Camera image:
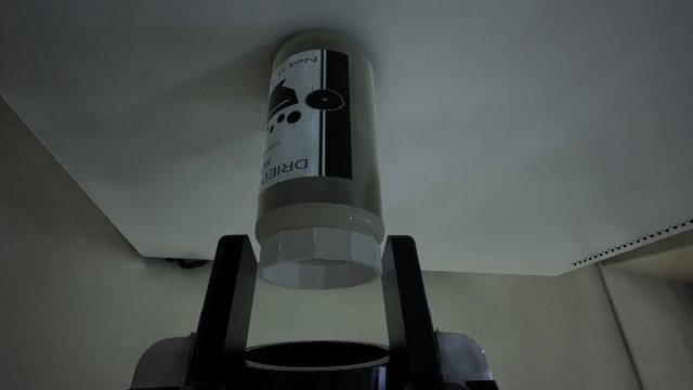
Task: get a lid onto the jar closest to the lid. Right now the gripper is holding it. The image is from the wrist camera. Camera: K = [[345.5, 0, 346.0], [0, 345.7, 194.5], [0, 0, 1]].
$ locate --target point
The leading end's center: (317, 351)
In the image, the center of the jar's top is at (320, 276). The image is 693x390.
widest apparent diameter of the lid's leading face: 177 px
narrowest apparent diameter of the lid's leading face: 31 px
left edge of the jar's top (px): (257, 276)
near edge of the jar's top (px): (320, 257)
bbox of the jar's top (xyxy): [257, 257, 381, 289]
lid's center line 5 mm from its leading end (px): (317, 373)
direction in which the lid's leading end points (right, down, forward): [0.00, -0.96, 0.26]
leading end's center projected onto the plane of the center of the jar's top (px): (318, 268)
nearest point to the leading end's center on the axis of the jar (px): (318, 353)
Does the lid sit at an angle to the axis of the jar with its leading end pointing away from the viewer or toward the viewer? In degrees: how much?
toward, 12°
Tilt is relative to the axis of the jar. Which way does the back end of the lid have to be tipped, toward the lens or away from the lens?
Toward the lens
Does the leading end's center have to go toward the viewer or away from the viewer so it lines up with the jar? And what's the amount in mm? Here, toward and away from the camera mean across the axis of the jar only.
away, 8.6 mm
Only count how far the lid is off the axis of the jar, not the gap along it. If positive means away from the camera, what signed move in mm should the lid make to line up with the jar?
+8.6 mm
